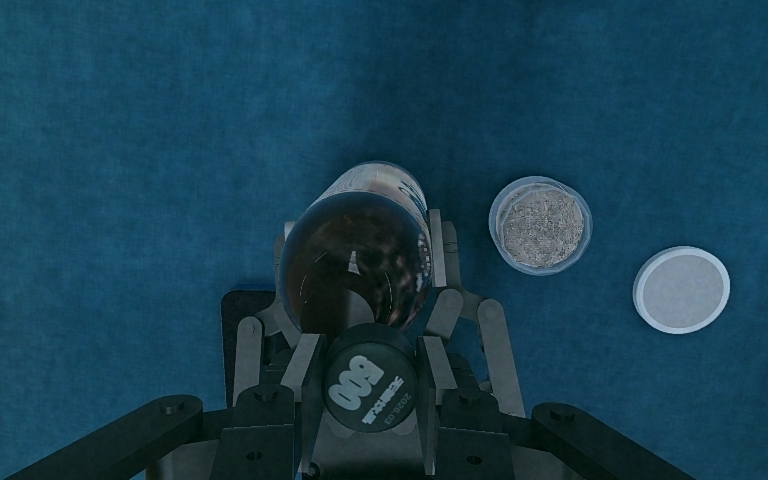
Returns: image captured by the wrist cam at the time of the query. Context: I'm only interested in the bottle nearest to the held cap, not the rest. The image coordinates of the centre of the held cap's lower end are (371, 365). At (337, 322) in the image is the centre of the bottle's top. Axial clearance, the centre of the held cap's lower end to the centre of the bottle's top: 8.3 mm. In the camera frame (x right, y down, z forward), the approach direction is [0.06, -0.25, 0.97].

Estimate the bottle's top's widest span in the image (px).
75
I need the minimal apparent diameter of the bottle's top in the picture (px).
69
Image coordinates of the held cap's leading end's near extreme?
(382, 323)
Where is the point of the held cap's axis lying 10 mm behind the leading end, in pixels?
(370, 380)
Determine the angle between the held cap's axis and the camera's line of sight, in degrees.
25
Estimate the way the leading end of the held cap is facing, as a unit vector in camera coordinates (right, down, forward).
[-0.01, -0.19, 0.98]
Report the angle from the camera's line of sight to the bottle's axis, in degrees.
25
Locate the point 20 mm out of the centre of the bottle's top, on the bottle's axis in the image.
(326, 351)
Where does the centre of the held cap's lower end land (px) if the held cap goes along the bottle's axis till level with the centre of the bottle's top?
(373, 353)
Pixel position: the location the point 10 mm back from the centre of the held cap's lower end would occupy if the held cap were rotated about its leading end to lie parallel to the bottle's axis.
(368, 382)
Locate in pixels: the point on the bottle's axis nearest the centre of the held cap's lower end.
(333, 333)
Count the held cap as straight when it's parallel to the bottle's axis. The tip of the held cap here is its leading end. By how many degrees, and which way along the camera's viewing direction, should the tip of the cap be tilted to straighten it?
4° toward the camera
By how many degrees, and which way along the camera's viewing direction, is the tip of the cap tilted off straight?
4° away from the camera
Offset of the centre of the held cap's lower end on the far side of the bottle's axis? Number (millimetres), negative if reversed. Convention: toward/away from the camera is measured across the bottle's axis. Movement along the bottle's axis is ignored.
+7.1
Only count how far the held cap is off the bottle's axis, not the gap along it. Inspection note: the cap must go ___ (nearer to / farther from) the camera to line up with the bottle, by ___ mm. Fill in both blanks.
Nearer to, 7.1 mm
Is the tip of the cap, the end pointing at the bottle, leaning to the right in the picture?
No
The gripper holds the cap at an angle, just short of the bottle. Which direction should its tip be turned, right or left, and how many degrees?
Right, 3 degrees
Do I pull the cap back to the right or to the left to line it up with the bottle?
left
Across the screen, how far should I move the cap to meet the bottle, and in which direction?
13.8 mm to the left
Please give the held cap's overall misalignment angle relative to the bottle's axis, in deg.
5
